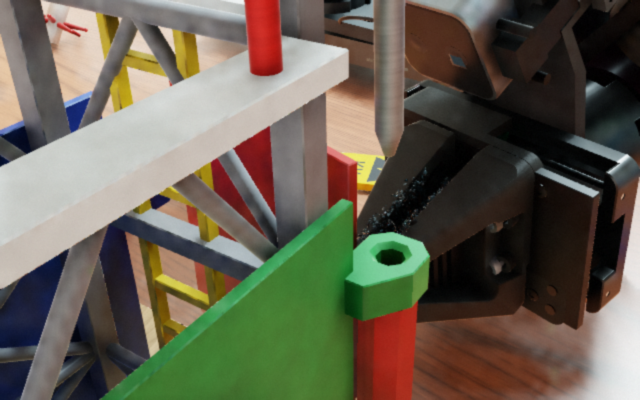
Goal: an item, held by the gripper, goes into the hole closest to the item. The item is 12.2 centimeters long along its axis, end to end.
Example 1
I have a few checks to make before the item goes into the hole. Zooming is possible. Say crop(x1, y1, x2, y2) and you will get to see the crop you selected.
crop(230, 0, 590, 360)
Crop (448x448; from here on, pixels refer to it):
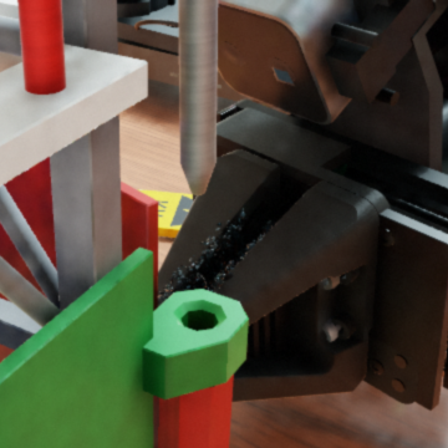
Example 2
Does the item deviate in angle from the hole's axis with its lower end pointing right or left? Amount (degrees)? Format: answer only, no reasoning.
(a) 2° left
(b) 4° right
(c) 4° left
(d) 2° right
d
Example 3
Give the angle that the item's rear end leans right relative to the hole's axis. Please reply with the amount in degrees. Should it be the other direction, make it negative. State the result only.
-2
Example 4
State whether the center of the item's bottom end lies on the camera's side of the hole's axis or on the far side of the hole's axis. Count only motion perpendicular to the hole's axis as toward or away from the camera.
Far side
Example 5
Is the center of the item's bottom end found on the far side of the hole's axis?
Yes
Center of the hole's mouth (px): [199, 315]
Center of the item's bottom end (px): [198, 193]
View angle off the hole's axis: 54°
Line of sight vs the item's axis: 62°
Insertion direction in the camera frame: [0.02, 0.85, 0.52]
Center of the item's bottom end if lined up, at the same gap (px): [203, 196]
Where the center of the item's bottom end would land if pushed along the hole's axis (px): [194, 311]
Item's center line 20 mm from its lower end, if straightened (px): [201, 82]
